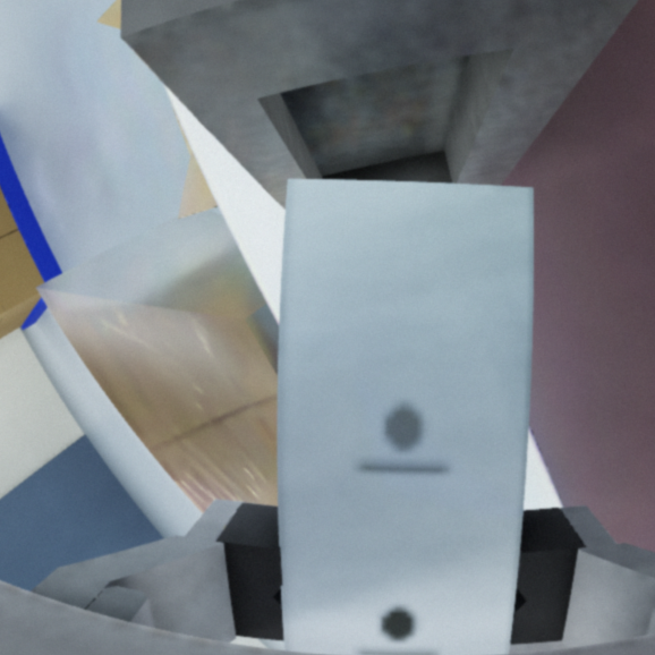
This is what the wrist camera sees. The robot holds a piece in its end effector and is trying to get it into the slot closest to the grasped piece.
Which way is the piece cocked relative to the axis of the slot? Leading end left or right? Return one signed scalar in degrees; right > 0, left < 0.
14

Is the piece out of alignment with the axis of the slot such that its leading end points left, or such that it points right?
Right

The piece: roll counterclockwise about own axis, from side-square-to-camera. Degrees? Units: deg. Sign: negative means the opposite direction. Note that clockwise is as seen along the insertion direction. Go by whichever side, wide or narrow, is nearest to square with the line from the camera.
-1

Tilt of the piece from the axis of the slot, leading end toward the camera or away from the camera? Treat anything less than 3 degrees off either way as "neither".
neither

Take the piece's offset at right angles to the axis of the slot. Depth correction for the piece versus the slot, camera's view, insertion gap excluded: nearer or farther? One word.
nearer

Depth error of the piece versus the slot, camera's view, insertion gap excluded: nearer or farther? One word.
farther

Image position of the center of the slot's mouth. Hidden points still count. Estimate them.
(390, 158)

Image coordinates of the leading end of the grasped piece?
(406, 230)

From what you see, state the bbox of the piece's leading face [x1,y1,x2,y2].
[287, 178, 533, 255]

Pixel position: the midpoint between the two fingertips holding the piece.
(400, 543)

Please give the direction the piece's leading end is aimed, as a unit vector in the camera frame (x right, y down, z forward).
[0.03, -0.99, 0.11]

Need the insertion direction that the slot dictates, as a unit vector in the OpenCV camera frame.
[-0.22, -0.97, 0.10]

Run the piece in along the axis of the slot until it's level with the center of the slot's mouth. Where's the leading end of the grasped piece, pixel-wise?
(390, 161)

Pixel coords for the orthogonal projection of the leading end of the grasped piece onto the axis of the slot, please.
(406, 228)

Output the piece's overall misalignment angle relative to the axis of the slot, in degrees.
14
